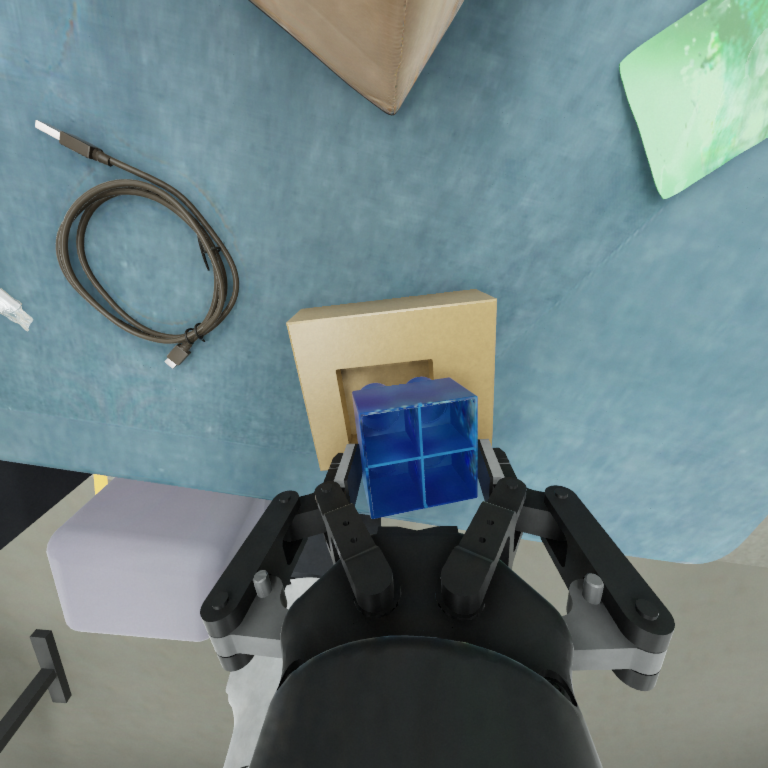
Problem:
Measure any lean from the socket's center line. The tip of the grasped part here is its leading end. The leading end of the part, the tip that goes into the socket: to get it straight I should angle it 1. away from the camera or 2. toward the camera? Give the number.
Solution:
2
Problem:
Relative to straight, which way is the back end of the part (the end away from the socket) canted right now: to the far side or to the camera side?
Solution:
Camera side
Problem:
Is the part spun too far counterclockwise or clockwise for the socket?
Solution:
Clockwise
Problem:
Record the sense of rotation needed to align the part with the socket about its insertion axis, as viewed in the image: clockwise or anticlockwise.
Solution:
anticlockwise
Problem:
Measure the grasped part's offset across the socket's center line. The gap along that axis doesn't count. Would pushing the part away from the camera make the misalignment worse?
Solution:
Yes
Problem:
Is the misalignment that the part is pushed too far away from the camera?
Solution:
Yes
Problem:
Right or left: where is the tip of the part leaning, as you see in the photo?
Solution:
left
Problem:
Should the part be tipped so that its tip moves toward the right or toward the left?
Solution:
Its tip should move toward the right.
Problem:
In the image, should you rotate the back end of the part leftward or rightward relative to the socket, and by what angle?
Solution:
Leftward, 9.8°
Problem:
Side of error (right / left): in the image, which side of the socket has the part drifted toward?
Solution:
Right
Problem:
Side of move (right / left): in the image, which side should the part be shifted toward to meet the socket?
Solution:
Left
